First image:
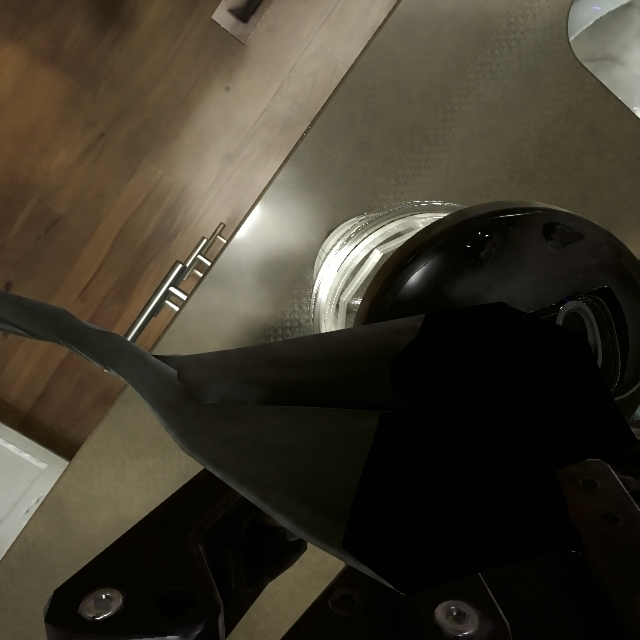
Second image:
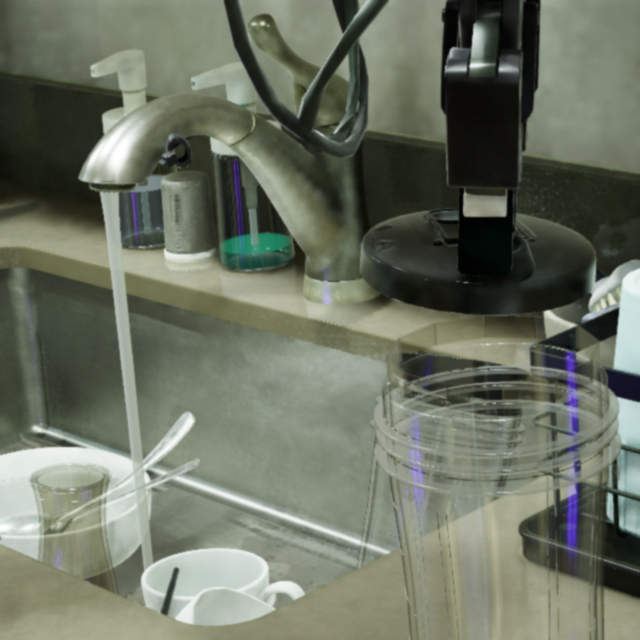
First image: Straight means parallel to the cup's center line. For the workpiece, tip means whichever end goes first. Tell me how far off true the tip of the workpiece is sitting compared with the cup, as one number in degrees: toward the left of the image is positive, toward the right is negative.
-2°

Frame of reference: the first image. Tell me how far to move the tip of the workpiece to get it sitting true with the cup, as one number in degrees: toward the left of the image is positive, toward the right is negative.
2°

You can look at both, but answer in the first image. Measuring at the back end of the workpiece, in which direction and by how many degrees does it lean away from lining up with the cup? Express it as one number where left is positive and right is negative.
+2°

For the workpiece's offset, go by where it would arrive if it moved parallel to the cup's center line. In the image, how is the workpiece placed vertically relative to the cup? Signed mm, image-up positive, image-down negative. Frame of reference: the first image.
+5.5 mm

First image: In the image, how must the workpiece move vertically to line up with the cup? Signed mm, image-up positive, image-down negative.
-5.5 mm

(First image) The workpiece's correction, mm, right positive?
-4.8 mm

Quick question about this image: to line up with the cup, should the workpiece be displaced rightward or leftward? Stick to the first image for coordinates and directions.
It should be displaced leftward.

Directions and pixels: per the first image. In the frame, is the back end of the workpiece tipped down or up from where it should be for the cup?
down

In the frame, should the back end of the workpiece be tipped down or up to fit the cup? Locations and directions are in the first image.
up
